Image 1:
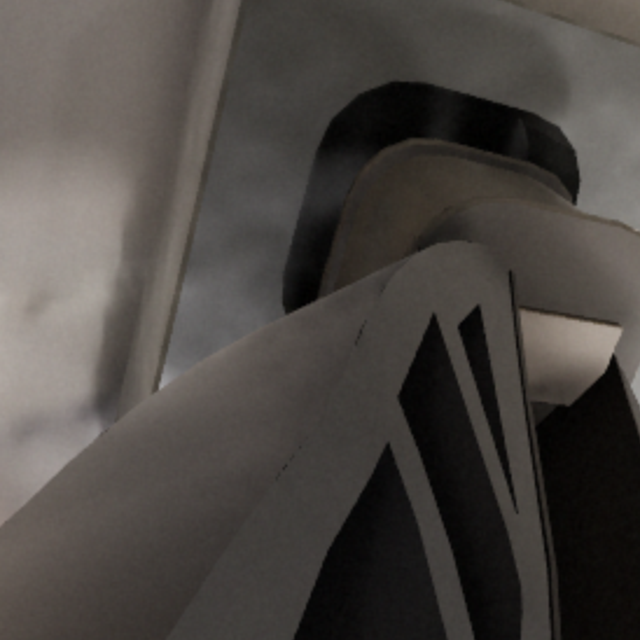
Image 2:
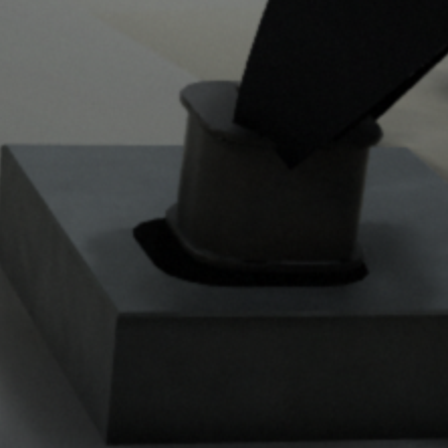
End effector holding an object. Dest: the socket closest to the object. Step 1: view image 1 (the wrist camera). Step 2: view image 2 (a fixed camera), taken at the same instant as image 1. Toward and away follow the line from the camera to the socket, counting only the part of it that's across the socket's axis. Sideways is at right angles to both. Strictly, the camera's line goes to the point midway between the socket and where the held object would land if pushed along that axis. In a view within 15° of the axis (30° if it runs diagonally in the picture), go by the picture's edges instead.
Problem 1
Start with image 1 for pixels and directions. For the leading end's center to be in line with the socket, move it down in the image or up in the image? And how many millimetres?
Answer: 1.5 mm up
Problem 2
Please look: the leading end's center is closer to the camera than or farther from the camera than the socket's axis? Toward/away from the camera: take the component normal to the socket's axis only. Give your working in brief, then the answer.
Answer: Image 1: leading end at (446, 267), socket at (436, 239)
Image 2: leading end at (263, 239), socket at (249, 250)
Let g be the gap along the axis, d the offset away from image 1's camera, and s the offset downward in image 1
s ≈ 1.5 mm
In image 1 it looks 2.9 mm out along the axis: 0.5 g + 0.86 d - 0.01 s = 2.9
In image 2 it looks 1.9 mm out along the axis: 0.95 g + 0.3 d - 0.06 s = 1.9
Solving: g = 1.3 mm, d = 2.7 mm
Answer: farther
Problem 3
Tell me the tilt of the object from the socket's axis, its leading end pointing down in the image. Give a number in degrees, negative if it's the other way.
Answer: -2
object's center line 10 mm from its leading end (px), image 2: (272, 175)
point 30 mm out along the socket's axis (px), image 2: (268, 51)
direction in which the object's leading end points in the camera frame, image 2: [-0.11, 0.94, 0.32]
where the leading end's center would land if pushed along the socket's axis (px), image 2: (263, 247)
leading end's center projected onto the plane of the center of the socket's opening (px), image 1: (442, 263)
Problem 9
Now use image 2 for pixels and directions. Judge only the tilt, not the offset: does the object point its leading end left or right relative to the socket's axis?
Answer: left
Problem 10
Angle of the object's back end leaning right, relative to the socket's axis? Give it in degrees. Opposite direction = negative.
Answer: 2
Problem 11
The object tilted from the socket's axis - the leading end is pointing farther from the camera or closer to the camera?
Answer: farther
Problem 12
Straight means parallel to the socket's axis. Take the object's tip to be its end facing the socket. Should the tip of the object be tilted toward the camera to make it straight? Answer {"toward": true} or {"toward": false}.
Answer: {"toward": true}
